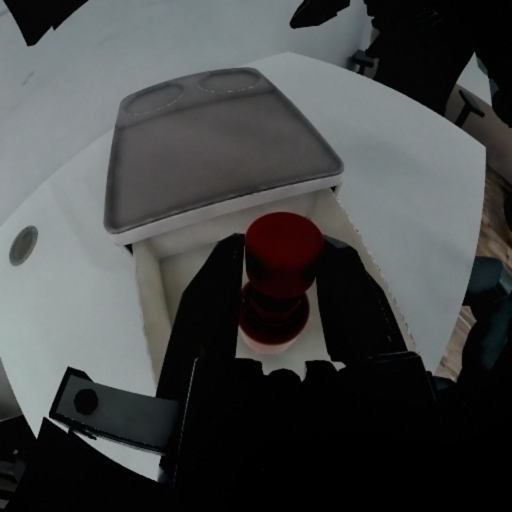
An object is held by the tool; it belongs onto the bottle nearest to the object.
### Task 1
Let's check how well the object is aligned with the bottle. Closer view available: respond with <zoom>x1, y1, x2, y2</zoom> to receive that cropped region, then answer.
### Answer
<zoom>230, 220, 340, 330</zoom>
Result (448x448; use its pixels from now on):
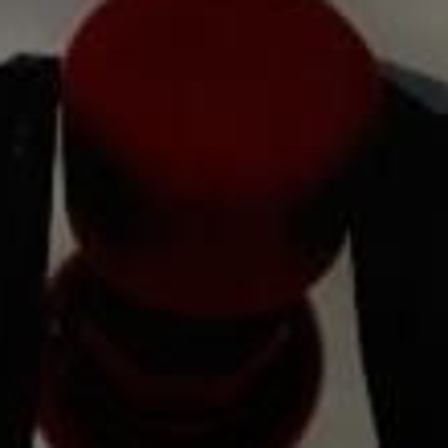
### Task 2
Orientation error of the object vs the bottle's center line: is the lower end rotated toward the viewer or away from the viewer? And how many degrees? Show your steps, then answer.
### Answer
Lower end at (208, 196)
20 mm back along its center line: (226, 62)
If it were straight, that would be at (226, 101)
The difference has a component of 40.8 px away from the viewer
At about 9.46 px/mm, that's 40.8 / 9.46 = 4.3 mm
Its upper end leans asin(4.3 / 20) = 12° that way, so its lower end points toward the viewer
Answer: 12 degrees toward
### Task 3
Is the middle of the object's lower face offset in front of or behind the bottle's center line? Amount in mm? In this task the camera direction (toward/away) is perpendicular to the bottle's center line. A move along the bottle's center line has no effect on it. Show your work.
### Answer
Lower end at (208, 196), bottle at (190, 268)
Gap along the axis ≈ 5.7 mm
Pushed straight on, it lands at (204, 218)
Its miss has a component of 51.2 px away from the viewer
Scale that way ≈ 8.42 px/mm
Offset = 51.2 / 8.42 = 6.1 mm
Answer: 6.1 mm behind
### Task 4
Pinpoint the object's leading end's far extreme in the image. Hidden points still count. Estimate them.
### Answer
(227, 94)
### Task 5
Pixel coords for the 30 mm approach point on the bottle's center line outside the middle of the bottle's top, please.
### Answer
(214, 136)
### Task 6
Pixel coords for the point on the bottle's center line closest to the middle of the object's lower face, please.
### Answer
(194, 248)
